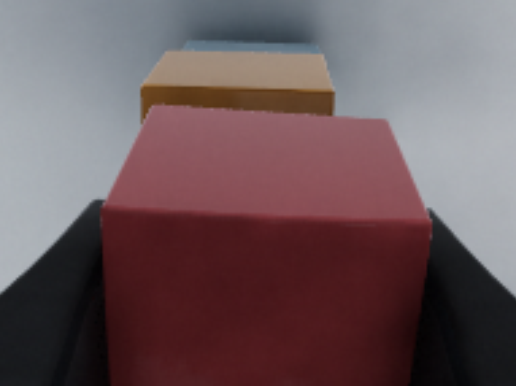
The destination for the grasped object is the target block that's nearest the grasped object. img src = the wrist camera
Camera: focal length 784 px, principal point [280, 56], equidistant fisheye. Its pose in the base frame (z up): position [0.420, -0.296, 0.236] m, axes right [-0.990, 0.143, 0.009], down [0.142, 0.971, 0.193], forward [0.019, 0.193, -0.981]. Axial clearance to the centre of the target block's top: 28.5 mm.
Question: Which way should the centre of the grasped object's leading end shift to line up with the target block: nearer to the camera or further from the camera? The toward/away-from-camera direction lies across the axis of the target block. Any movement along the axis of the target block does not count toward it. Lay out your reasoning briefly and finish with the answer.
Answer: Leading end at [265, 218], target block at [235, 180]
Gap along the axis ≈ 28.5 mm
Pushed straight on, it lands at [266, 165]
Its miss has a component of 16.8 px nearer to the camera
Scale that way ≈ 4.47 px/mm
Offset = 16.8 / 4.47 = 3.8 mm
So: further

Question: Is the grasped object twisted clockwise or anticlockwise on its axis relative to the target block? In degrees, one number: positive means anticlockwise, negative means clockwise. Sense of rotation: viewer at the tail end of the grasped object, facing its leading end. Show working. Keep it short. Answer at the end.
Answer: Across its leading end, its midline runs from [151, 212] to [379, 222]
Matched to the target block, that would run from [151, 214] to [379, 220]
So it's rolled about 1° clockwise
So: -1

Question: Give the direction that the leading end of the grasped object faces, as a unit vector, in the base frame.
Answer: [-0.01, -0.05, -1.00]

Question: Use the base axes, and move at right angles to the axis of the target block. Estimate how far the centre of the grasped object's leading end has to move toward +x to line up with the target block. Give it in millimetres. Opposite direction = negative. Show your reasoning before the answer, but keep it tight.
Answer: Move to the right ≈ -6.3 mm, along [-0.97, 0.23, 0.00]
Move further from the camera ≈ 3.8 mm, along [0.23, 0.97, 0.00]
x: -6.3 × -0.97 + 3.8 × 0.23 = 7.0 mm
So: +7.0

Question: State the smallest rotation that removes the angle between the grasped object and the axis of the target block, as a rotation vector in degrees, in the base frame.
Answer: [3, 0, 0]

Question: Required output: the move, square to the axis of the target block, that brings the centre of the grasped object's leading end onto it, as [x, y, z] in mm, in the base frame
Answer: [7.0, 2.2, 0.0]

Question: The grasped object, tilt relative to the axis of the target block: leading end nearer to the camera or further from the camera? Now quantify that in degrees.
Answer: 3 deg nearer

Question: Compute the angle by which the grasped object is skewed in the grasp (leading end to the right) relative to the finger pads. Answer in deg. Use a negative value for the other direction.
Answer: 0

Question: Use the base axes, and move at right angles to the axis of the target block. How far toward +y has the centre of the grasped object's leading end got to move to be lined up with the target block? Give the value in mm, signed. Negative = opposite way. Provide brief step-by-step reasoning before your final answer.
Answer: Move to the right ≈ -6.3 mm, along [-0.97, 0.23, 0.00]
Move further from the camera ≈ 3.8 mm, along [0.23, 0.97, 0.00]
y: -6.3 × 0.23 + 3.8 × 0.97 = 2.2 mm
So: +2.2

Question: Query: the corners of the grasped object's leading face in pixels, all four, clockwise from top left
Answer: [150, 103], [389, 114], [367, 317], [152, 308]

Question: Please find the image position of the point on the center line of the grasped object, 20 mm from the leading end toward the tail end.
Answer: [263, 275]

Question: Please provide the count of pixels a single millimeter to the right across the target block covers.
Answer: 4.8

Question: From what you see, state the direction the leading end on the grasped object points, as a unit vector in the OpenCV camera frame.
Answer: [-0.01, -0.24, 0.97]
